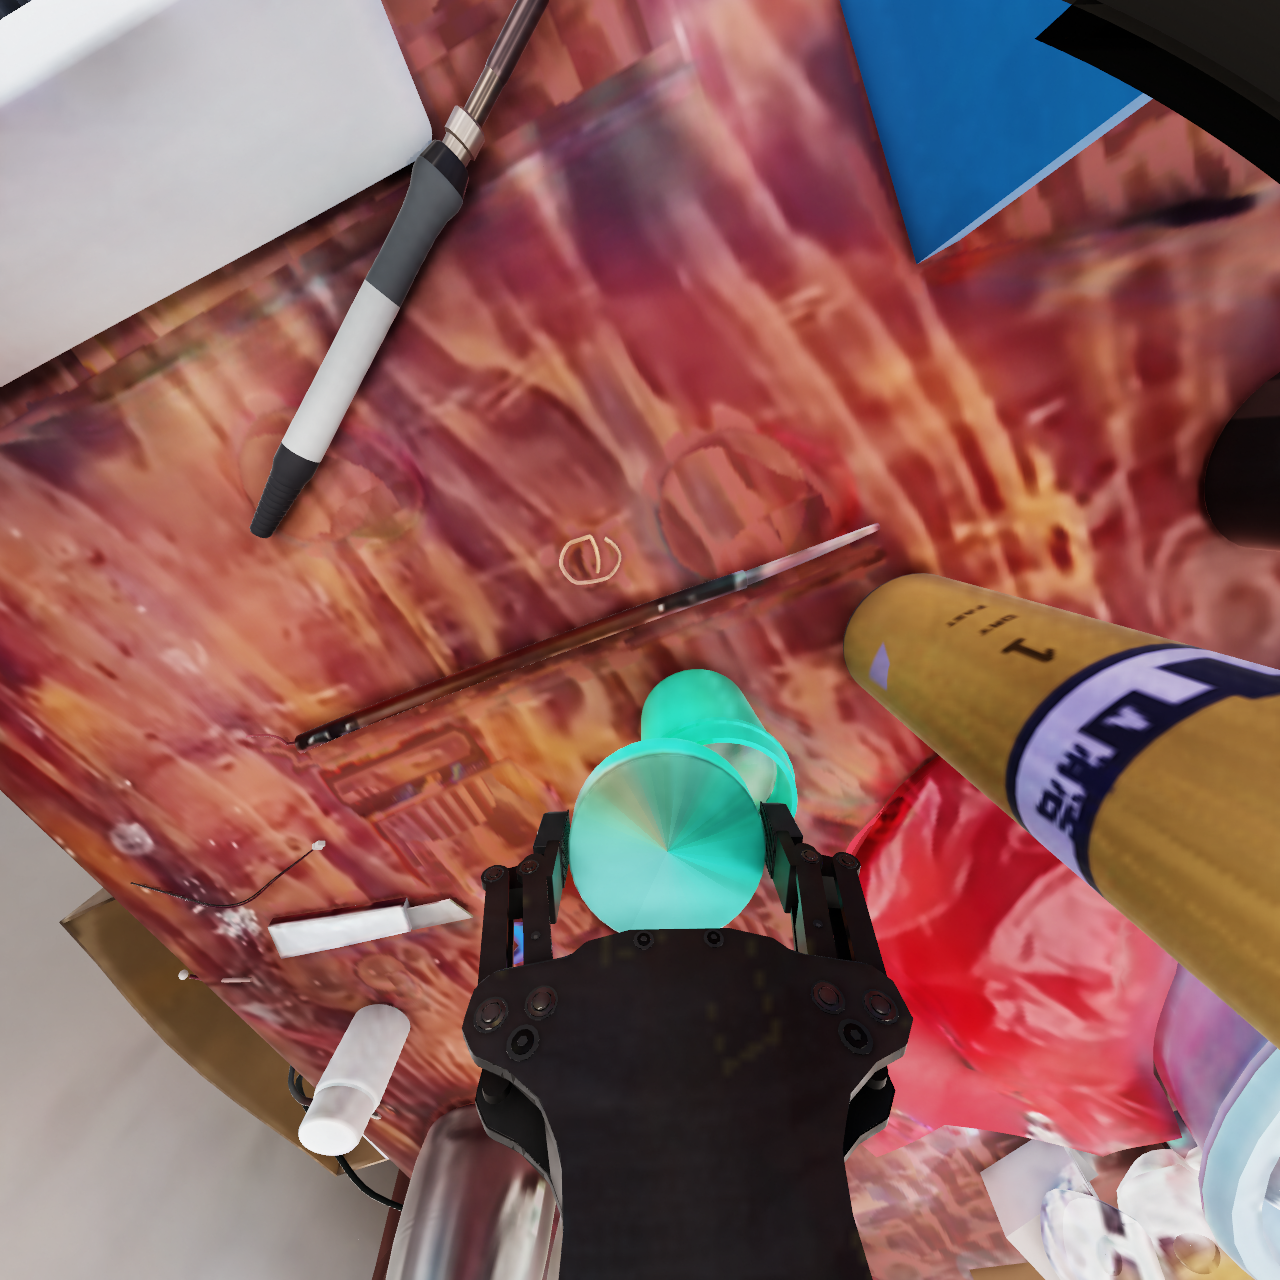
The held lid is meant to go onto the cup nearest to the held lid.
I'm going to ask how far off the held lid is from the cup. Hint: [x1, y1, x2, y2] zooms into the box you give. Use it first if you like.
[480, 630, 910, 1060]
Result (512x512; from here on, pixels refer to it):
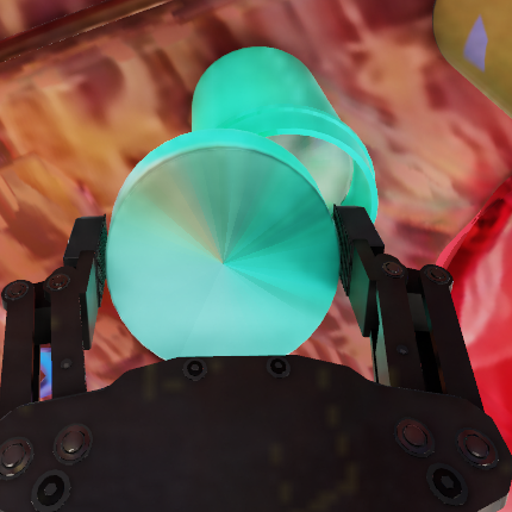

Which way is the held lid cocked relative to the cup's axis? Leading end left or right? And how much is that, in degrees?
left, 2°

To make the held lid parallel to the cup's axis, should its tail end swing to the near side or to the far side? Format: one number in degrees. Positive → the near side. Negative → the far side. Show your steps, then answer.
Leading end at (219, 236)
10 mm back along its center line: (221, 253)
If it were straight, that would be at (222, 260)
The difference has a component of 6.7 px to the near side
At about 2.89 px/mm, that's 6.7 / 2.89 = 2.3 mm
Its tail end leans asin(2.3 / 10) = 13° that way, so its leading end points to the far side
Answer: -13

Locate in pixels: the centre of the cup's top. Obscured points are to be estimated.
(284, 211)

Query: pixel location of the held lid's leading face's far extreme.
(240, 339)

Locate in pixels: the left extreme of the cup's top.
(191, 226)

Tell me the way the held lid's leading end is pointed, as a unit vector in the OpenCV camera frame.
[-0.01, -0.07, 1.00]

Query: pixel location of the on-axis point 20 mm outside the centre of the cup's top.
(297, 257)

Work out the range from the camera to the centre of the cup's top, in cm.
18.6 cm

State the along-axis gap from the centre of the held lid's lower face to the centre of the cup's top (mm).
9.5 mm

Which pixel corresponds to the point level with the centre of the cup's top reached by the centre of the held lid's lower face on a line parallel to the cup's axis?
(217, 215)

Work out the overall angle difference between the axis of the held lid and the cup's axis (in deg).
14°
